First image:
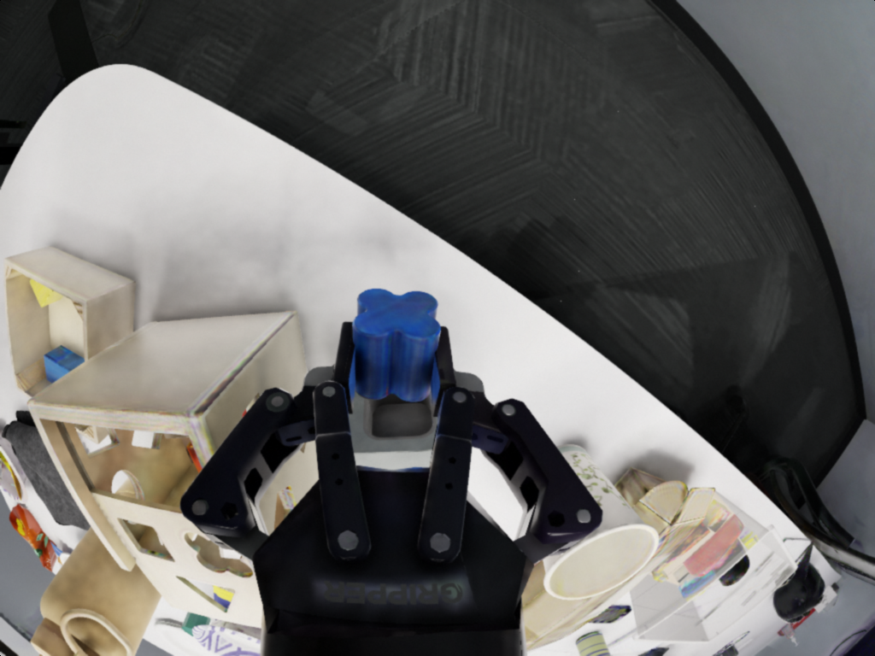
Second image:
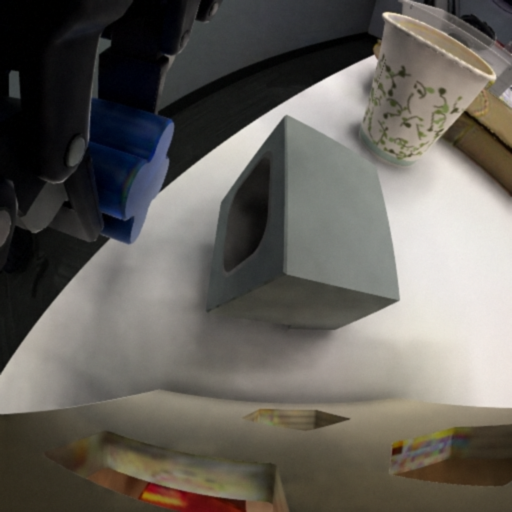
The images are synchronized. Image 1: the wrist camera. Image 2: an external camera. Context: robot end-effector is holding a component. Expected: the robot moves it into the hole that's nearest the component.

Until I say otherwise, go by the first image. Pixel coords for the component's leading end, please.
(392, 375)
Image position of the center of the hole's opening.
(399, 409)
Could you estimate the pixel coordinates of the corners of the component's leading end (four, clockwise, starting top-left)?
(359, 350), (427, 353), (430, 403), (352, 400)
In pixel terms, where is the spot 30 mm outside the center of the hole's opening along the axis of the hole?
(393, 377)
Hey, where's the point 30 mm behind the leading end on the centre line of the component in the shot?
(395, 328)
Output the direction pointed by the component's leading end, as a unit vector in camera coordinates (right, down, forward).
[-0.12, 0.78, 0.61]
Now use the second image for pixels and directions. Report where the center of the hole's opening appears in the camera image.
(244, 215)
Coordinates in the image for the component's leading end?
(150, 183)
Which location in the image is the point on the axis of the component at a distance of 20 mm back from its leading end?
(98, 166)
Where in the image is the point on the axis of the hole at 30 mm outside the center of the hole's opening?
(162, 190)
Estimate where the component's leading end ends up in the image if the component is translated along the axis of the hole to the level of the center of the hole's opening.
(247, 212)
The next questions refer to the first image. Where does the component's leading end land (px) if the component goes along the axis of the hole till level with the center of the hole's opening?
(398, 412)
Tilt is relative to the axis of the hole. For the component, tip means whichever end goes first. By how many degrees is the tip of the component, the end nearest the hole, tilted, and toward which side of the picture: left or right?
9° to the left
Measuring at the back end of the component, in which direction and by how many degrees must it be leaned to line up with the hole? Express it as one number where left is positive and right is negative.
+9°
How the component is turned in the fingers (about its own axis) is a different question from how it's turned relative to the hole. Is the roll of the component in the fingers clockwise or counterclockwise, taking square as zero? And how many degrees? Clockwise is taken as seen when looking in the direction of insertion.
Clockwise, 1°
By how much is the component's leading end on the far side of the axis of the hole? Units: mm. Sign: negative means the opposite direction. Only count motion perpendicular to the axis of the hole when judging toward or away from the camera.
-2.1
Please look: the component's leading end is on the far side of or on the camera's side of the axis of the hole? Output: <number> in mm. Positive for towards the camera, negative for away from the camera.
2.1
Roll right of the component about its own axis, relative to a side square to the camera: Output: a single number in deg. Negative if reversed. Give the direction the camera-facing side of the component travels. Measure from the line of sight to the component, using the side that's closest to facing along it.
1
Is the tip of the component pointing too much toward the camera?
Yes
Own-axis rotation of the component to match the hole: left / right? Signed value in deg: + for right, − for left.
1
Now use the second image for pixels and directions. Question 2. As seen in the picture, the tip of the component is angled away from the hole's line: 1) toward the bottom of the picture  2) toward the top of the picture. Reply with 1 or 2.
1
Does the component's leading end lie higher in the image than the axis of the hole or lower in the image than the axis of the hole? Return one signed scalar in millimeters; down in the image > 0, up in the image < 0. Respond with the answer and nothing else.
-1.1
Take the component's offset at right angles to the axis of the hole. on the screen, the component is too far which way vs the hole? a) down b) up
b
